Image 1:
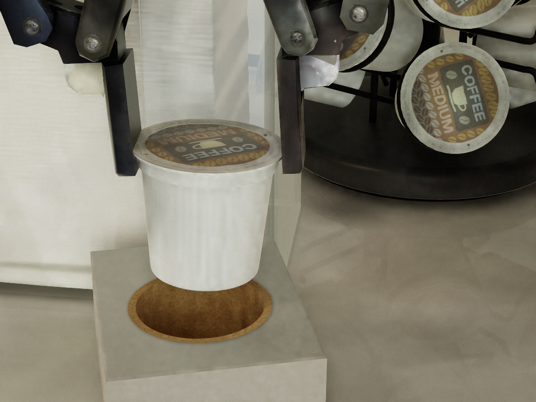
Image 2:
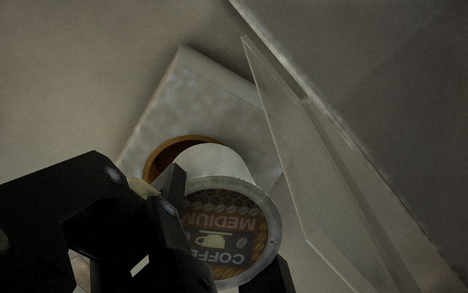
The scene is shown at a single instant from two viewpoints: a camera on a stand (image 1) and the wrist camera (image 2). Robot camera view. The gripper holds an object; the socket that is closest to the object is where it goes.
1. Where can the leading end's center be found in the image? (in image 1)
(204, 267)

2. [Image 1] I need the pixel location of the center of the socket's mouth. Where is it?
(200, 304)

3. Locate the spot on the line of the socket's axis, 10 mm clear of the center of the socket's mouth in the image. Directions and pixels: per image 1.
(199, 278)

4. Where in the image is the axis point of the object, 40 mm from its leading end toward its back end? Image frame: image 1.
(207, 157)

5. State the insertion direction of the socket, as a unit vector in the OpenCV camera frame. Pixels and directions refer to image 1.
[0.00, 0.91, 0.42]

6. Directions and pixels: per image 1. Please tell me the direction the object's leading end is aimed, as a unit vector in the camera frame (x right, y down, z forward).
[-0.05, 0.92, 0.39]

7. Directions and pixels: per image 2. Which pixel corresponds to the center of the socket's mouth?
(193, 181)

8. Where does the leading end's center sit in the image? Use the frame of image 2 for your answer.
(208, 179)

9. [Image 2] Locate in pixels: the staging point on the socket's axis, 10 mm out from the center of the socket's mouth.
(192, 192)

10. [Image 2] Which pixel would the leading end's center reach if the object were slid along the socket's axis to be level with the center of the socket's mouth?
(208, 170)

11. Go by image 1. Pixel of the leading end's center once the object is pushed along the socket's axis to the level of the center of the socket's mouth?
(205, 291)

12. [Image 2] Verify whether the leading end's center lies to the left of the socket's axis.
no

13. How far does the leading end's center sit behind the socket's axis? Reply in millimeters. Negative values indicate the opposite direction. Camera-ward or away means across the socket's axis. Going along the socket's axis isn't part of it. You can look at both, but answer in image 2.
-6
